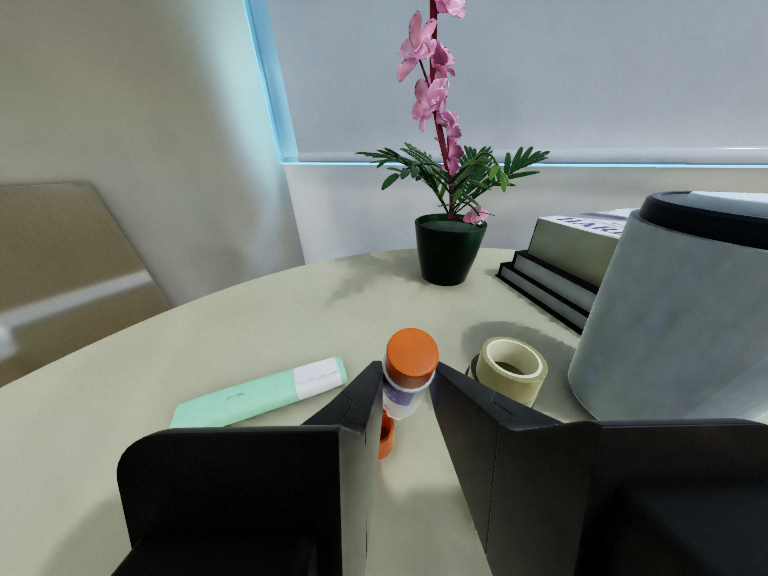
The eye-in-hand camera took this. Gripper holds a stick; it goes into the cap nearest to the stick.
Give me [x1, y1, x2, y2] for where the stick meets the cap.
[320, 310, 490, 480]
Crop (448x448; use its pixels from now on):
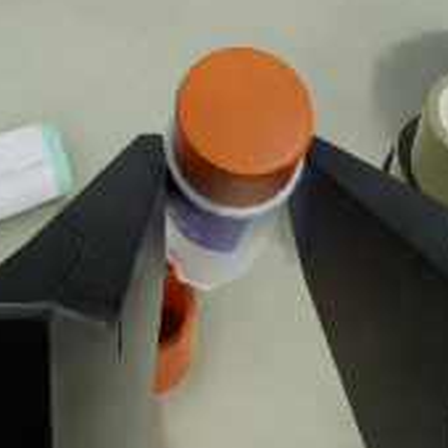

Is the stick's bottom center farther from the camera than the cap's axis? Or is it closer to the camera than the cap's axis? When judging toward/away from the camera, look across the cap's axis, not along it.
Farther

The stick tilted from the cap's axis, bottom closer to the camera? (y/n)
No

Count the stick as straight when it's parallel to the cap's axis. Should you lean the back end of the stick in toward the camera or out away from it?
away

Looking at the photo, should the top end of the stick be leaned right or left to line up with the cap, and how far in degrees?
Left, 2°

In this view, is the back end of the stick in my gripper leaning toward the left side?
No
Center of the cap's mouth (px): [148, 302]
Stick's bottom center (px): [203, 249]
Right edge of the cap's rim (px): [189, 302]
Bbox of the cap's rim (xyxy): [107, 263, 188, 345]
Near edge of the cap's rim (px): [146, 346]
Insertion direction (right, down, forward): [0.01, 0.86, 0.51]
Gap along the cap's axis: 7.9 mm
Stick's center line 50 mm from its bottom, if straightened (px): [208, 87]
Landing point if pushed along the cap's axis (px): [203, 269]
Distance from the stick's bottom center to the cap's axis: 14.7 mm
